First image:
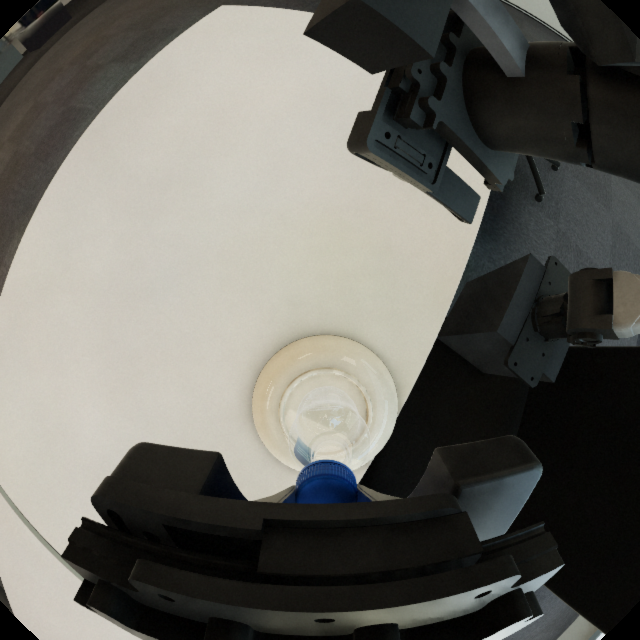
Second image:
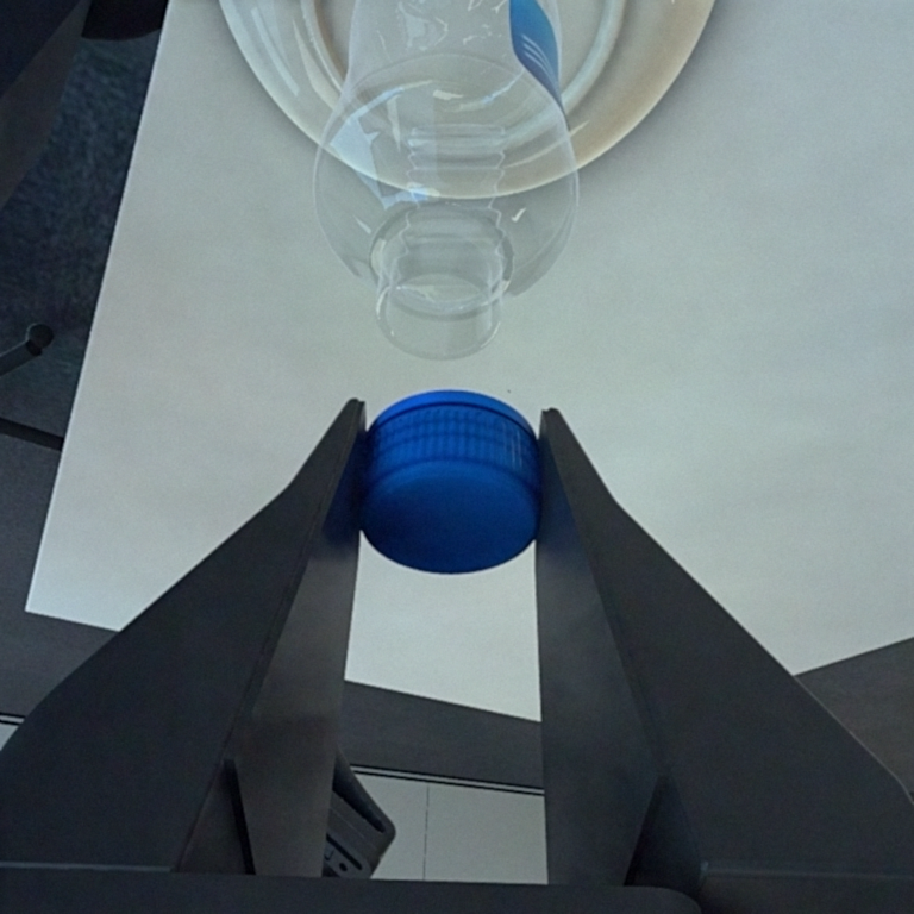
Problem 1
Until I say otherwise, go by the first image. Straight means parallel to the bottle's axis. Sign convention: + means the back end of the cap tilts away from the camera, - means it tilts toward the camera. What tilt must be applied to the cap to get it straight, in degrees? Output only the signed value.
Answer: -6
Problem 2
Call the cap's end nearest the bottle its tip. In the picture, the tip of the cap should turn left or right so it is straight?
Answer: left
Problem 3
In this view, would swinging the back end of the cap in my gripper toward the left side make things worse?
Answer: Yes
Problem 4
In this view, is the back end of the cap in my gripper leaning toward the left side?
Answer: Yes
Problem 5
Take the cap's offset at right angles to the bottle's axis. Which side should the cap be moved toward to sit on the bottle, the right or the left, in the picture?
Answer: right
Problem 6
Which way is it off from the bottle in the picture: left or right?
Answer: Left
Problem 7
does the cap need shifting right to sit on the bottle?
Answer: yes
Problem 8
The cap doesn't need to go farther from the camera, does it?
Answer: Yes, it does.
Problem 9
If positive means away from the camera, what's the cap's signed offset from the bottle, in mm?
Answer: -1.1 mm
